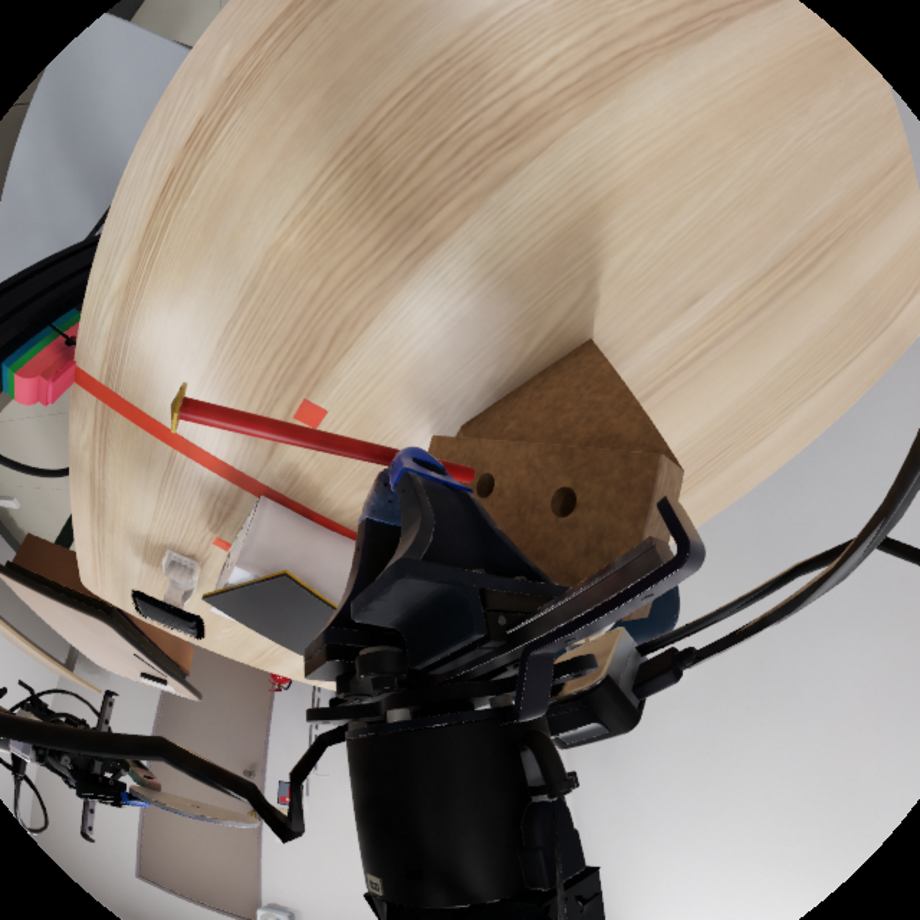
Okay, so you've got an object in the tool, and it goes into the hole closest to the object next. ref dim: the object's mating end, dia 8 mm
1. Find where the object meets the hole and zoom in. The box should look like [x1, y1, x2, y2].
[390, 420, 540, 570]
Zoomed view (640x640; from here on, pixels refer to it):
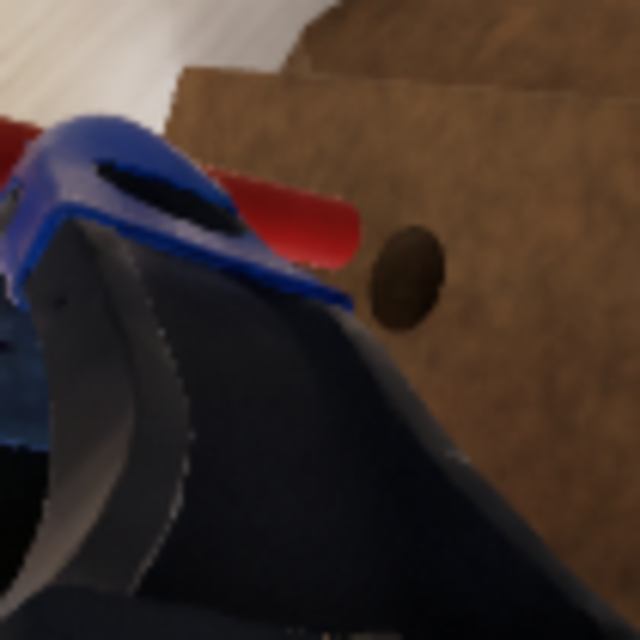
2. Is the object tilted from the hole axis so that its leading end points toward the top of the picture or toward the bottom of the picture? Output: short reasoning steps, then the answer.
Leading end at [351, 237]
30 mm back along its center line: [134, 188]
If it were straight, that would be at [137, 168]
The difference has a component of 20.3 px toward the bottom of the picture
At about 9.7 px/mm, that's 20.3 / 9.7 = 2.1 mm
Its back end leans asin(2.1 / 30) = 4° that way, so its leading end points toward the top of the picture
Final answer: up
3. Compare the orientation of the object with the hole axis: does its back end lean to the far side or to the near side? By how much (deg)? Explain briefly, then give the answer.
Leading end at [351, 237]
30 mm back along its center line: [134, 188]
If it were straight, that would be at [137, 168]
The difference has a component of 2.9 px to the near side
At about 5.1 px/mm, that's 2.9 / 5.1 = 0.6 mm
Its back end leans asin(0.6 / 30) = 1° that way, so its leading end points to the far side
Final answer: near side, 1°
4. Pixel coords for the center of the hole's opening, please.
[405, 278]
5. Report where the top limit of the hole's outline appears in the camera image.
[422, 226]
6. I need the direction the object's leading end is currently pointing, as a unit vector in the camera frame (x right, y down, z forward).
[0.76, 0.19, 0.62]
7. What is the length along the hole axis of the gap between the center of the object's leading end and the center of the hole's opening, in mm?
11.6 mm
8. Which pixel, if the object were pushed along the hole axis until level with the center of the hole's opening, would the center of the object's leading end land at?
[423, 260]
